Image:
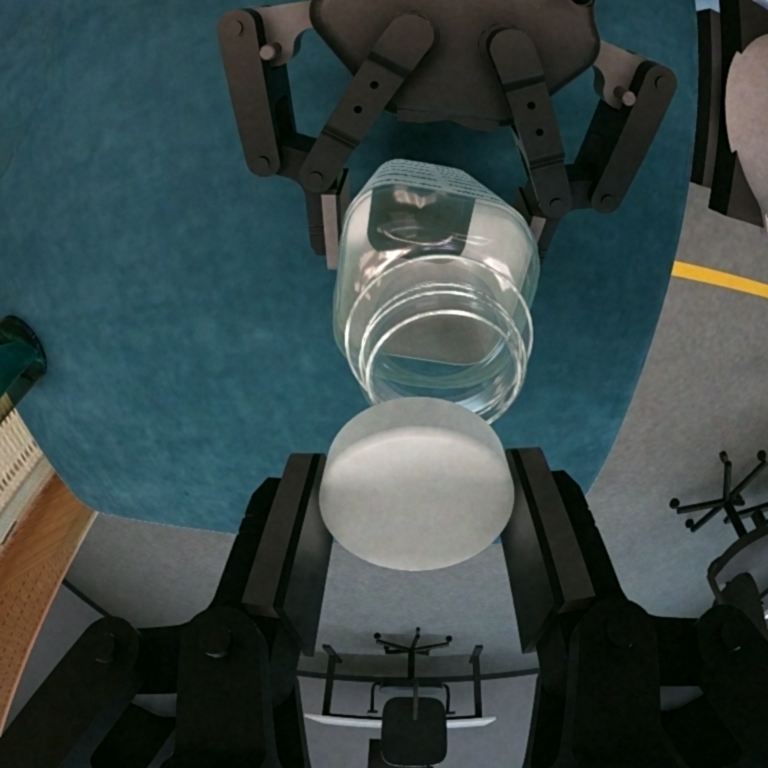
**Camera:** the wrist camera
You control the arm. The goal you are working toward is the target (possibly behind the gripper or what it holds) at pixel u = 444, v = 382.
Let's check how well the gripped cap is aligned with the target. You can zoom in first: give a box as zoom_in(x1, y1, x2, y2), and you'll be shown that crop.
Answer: zoom_in(340, 250, 710, 620)
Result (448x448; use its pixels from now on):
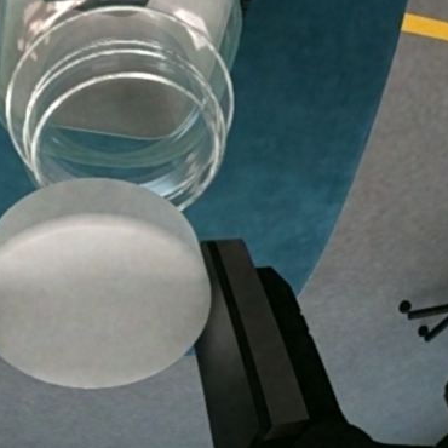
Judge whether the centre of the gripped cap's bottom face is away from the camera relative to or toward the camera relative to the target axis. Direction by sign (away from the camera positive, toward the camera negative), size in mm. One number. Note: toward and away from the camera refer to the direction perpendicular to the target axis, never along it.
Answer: 18.3
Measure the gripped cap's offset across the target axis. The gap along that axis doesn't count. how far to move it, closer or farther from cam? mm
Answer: closer, 18.3 mm
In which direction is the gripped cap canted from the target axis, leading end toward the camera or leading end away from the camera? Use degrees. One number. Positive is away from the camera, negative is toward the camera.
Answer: 11
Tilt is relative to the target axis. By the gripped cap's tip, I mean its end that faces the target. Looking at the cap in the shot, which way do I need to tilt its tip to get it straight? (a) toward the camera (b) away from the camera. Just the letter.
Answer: a
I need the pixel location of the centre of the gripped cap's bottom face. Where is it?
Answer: (92,273)
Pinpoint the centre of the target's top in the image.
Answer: (126,159)
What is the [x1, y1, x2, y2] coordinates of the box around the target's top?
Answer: [31, 72, 221, 229]
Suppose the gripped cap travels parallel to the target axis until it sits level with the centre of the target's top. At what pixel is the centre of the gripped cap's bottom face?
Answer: (91,239)
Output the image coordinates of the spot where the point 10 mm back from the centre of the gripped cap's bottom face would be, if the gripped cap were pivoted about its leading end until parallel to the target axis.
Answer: (92,319)
